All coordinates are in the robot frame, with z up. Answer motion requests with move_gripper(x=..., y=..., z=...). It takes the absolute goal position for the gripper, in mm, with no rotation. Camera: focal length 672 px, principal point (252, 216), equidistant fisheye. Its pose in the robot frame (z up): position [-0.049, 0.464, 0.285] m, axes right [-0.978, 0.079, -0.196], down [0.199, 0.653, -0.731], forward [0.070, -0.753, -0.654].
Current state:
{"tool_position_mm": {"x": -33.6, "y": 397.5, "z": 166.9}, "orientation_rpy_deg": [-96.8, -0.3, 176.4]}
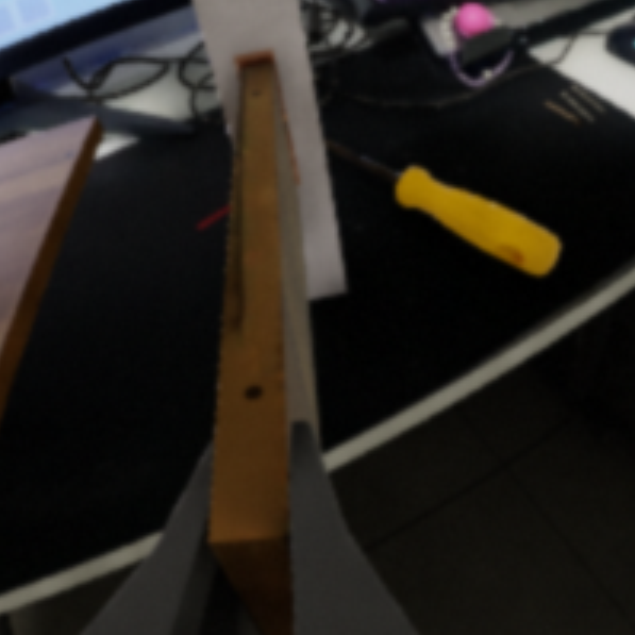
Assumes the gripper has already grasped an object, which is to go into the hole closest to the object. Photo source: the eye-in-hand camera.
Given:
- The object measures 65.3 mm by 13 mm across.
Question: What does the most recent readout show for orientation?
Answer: [-96.8, -0.3, 176.4]
